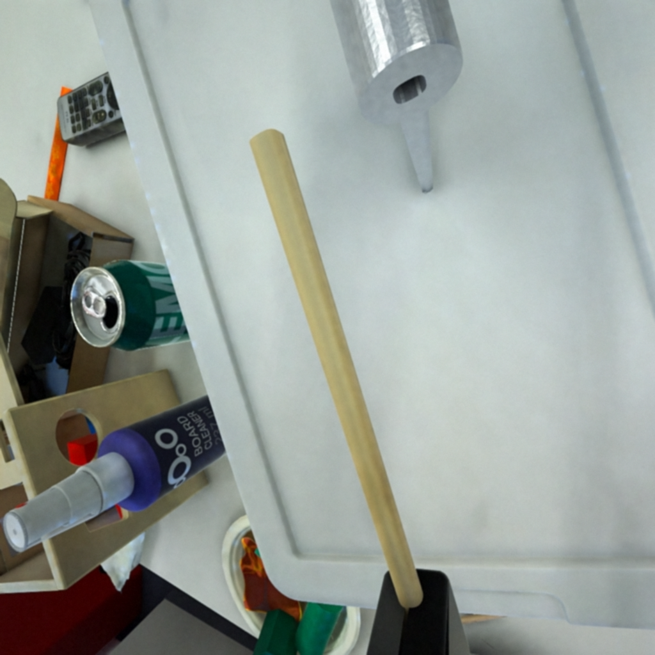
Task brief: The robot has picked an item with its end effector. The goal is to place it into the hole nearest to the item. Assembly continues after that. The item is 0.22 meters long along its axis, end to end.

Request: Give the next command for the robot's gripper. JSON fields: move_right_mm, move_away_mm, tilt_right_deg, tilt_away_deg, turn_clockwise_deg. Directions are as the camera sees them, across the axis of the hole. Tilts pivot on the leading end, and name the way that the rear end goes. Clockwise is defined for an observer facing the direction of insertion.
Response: {"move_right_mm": 25.3, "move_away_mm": 13.1, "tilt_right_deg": 0, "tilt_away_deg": -9, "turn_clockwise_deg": 0}
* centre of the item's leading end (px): [266, 137]
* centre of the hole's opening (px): [409, 90]
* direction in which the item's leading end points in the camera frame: [-0.30, -0.94, -0.15]
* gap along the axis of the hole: 6 mm
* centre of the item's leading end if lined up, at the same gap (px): [418, 121]
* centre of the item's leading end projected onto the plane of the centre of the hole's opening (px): [256, 101]
